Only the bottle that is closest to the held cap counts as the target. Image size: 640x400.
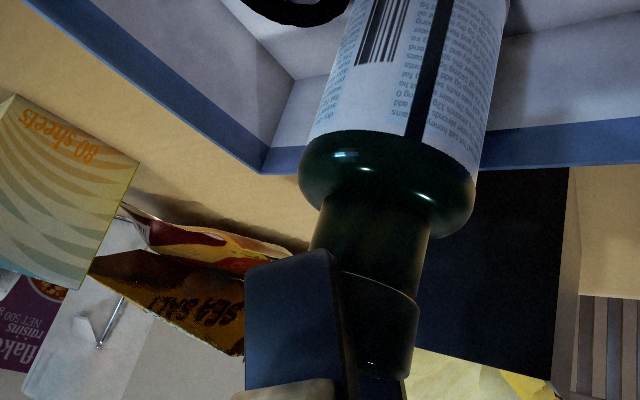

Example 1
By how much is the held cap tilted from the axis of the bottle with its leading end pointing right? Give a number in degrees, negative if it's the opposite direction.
-1
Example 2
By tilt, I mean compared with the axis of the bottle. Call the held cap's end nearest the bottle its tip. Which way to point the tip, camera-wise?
Toward the camera.
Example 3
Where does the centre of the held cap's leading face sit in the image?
(345, 291)
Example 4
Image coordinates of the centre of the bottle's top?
(358, 282)
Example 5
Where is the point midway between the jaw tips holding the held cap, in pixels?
(328, 289)
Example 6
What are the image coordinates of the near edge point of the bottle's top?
(362, 270)
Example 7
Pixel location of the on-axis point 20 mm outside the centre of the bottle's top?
(338, 358)
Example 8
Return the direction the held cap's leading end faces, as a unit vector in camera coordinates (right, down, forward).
[0.27, -0.88, 0.40]
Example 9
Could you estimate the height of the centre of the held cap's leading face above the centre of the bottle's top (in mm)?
3 mm
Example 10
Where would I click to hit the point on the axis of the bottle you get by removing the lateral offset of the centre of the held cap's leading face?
(355, 294)
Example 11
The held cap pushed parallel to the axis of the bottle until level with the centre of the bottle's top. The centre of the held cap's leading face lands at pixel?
(348, 279)
